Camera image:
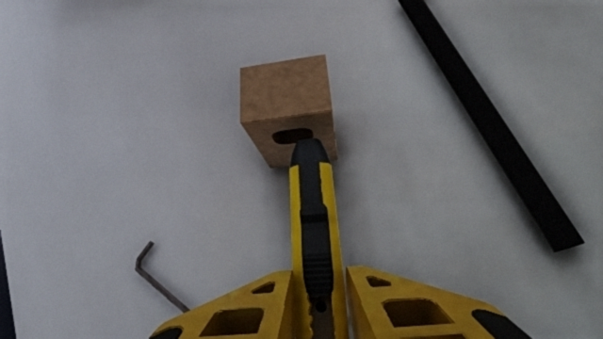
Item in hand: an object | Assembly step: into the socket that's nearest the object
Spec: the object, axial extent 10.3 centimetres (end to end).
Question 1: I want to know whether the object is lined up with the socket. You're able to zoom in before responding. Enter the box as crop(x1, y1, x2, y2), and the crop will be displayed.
crop(200, 20, 460, 280)
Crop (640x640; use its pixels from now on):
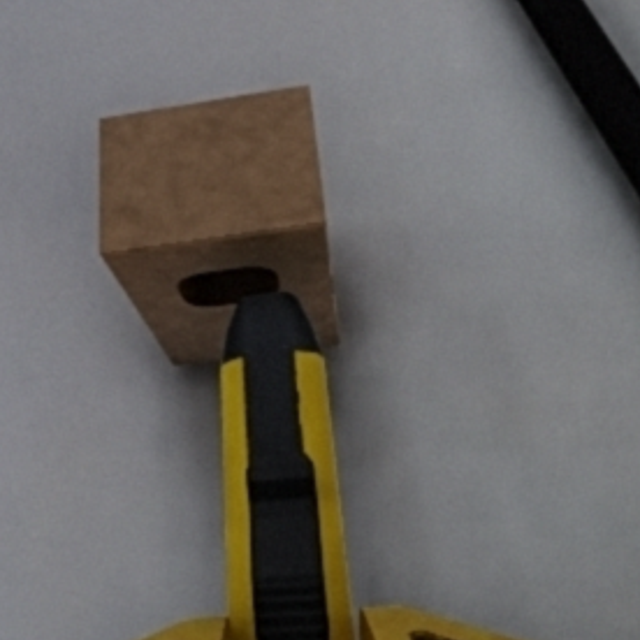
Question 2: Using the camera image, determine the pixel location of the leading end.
(268, 305)
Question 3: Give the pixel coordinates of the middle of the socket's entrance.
(229, 287)
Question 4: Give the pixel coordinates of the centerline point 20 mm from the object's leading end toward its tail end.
(278, 435)
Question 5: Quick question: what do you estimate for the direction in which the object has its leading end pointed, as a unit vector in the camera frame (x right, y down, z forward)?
[-0.05, -0.90, 0.43]
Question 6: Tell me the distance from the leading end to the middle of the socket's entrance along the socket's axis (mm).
6.7
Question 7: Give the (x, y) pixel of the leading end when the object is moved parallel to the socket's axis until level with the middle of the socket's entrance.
(265, 264)
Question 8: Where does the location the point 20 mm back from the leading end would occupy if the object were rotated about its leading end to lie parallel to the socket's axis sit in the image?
(280, 438)
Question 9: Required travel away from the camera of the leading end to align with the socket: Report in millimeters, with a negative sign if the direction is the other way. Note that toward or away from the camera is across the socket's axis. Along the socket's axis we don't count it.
6.5
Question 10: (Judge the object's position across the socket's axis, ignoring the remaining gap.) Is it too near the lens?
Yes
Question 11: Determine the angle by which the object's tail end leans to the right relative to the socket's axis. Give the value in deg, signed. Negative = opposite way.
-1.0
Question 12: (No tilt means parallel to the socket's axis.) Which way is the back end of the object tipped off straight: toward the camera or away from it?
The back end is tipped toward the camera.
